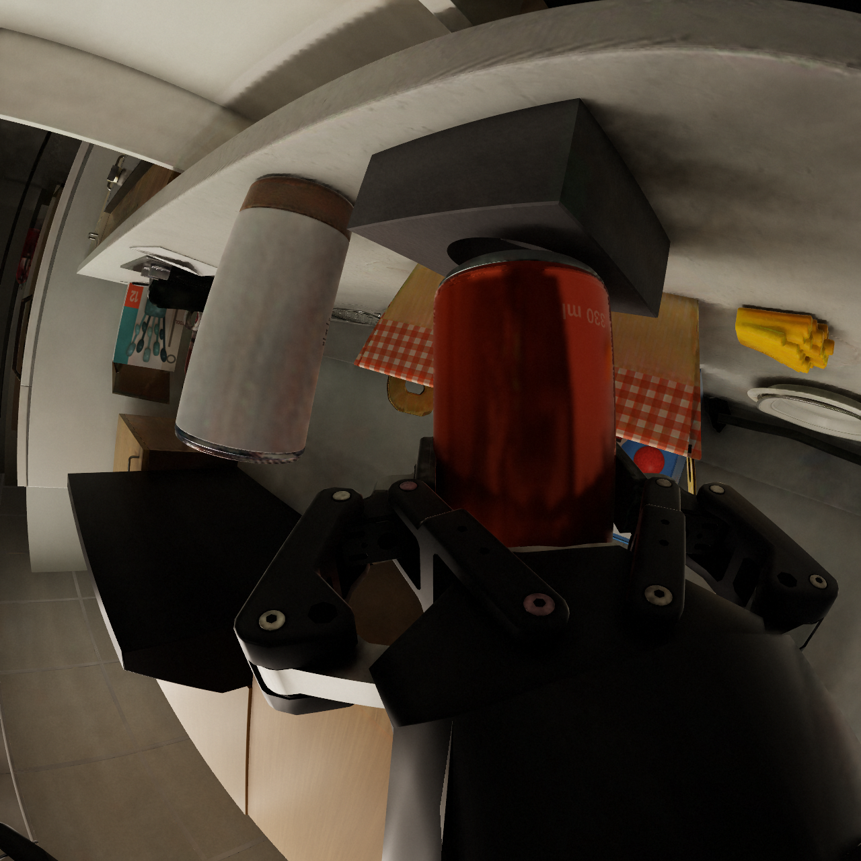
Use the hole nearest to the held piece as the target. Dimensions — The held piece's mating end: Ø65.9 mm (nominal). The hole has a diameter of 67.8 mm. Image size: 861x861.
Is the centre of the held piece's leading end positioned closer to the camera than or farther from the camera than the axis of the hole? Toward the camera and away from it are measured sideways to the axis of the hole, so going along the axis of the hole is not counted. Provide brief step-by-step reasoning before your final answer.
Leading end at x=520, y=276, hole at x=523, y=270
Gap along the axis ≈ 9.3 mm
Pushed straight in, it lands at x=525, y=254
Its miss has a component of 16.2 px closer to the camera
Scale that way ≈ 0.76 px/mm
Offset = 16.2 / 0.76 = 21.3 mm
Answer: Closer
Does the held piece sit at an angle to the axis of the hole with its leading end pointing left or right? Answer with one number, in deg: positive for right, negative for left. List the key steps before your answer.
Leading end at x=520, y=276
50 mm back along its center line: x=524, y=407
If it were straight, that would be at x=487, y=402
The difference has a component of 36.6 px right
At about 2.72 px/mm, that's 36.6 / 2.72 = 13.5 mm
Its rear end leans asin(13.5 / 50) = 16° that way, so its leading end points left
Answer: -16
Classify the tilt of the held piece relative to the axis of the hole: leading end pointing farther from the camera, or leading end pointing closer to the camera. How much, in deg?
5° farther
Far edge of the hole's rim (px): x=518, y=289
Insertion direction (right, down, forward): [0.26, -0.96, -0.11]
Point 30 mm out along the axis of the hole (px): x=506, y=336
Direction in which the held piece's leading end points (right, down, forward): [0.00, -1.00, 0.02]
